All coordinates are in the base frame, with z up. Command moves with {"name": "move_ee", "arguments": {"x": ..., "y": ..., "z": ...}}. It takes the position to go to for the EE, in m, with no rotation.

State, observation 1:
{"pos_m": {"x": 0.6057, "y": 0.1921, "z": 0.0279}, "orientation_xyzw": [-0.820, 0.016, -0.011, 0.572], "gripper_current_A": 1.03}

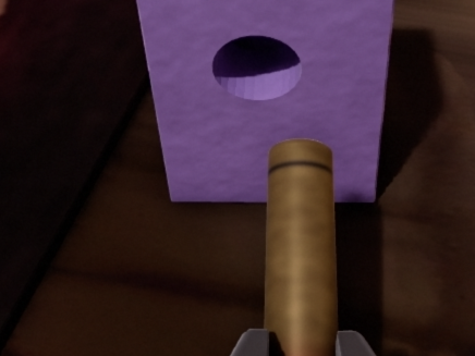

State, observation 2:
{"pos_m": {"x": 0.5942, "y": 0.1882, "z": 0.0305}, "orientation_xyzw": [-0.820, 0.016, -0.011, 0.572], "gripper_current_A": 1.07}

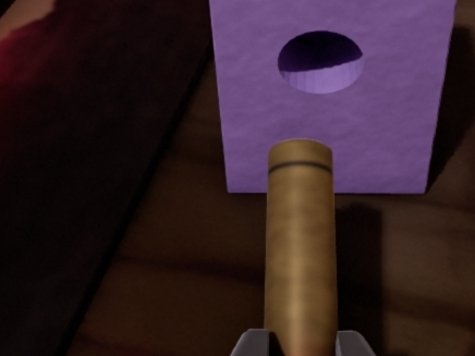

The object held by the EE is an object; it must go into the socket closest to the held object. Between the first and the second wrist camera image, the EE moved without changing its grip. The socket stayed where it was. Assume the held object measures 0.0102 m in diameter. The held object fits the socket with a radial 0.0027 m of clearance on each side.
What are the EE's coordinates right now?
{"x": 0.5942, "y": 0.1882, "z": 0.0305}
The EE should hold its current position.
{"name": "move_ee", "arguments": {"x": 0.5942, "y": 0.1882, "z": 0.0305}}
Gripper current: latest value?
1.07 A
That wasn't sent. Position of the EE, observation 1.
{"x": 0.6057, "y": 0.1921, "z": 0.0279}
